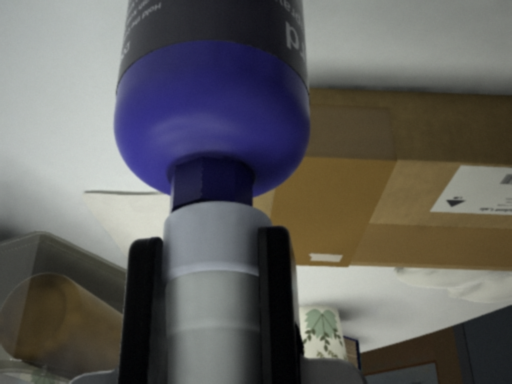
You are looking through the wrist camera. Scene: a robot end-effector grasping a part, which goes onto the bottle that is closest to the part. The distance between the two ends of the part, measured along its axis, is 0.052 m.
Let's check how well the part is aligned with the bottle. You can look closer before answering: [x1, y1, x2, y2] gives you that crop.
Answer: [80, 134, 330, 384]
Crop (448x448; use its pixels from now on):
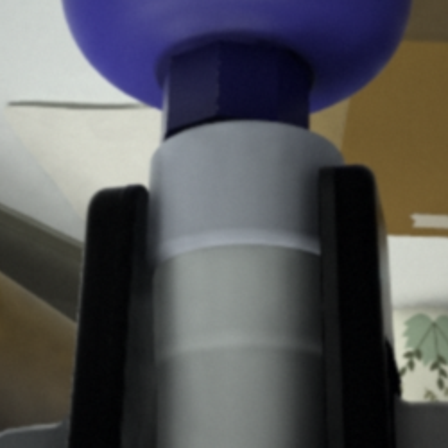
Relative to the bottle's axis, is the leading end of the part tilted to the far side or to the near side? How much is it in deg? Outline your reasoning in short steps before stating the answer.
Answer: Leading end at (248, 163)
30 mm back along its center line: (246, 400)
If it were straight, that would be at (242, 399)
The difference has a component of 1.0 px to the far side
At about 2.09 px/mm, that's 1.0 / 2.09 = 0.5 mm
Its back end leans asin(0.5 / 30) = 1° that way, so its leading end points to the near side
=> 1° to the near side
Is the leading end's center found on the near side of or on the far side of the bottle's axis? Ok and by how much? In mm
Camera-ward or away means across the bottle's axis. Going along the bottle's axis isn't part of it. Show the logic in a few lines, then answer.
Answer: Leading end at (248, 163), bottle at (234, 151)
Gap along the axis ≈ 1.9 mm
Pushed straight on, it lands at (248, 150)
Its miss has a component of 1.5 px to the near side
Scale that way ≈ 3.46 px/mm
Offset = 1.5 / 3.46 = 0.4 mm
=> 0.4 mm to the near side
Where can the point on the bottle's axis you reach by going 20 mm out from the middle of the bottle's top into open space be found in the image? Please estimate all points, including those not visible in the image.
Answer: (229, 300)
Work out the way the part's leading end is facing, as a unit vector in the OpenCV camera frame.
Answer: [-0.02, -0.88, 0.47]
